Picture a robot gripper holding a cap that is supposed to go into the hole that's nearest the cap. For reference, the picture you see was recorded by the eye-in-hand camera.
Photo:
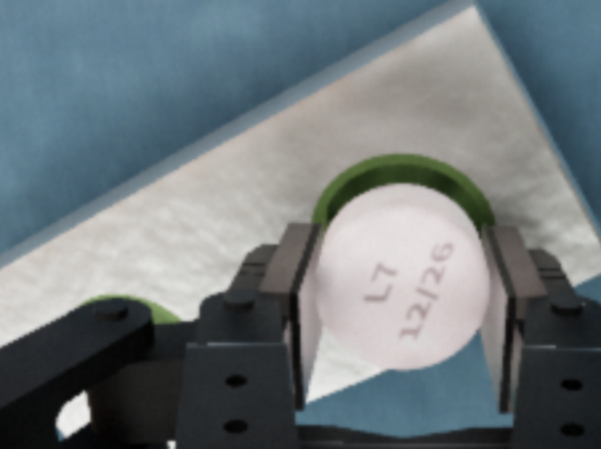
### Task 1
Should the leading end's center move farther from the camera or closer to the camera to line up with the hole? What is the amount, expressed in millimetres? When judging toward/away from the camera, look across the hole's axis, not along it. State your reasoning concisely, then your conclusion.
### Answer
Leading end at [401, 261], hole at [403, 240]
Gap along the axis ≈ 8.5 mm
Pushed straight in, it lands at [403, 241]
Its miss has a component of 1.5 px farther from the camera
Scale that way ≈ 4.16 px/mm
Offset = 1.5 / 4.16 = 0.4 mm
Answer: closer, 0.4 mm

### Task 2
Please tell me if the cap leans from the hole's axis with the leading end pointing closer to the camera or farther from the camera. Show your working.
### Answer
If it were straight, the cap would be seen about 30° from end-on
It's seen about 18° from end-on
Its tail end leans 30 - 18 = 12° closer to the camera, so its leading end points farther from the camera
Answer: farther
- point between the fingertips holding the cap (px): [401, 281]
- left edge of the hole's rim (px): [320, 231]
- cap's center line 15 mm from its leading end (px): [403, 286]
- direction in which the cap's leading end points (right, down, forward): [-0.05, -0.06, 1.00]
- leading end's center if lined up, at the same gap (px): [401, 260]
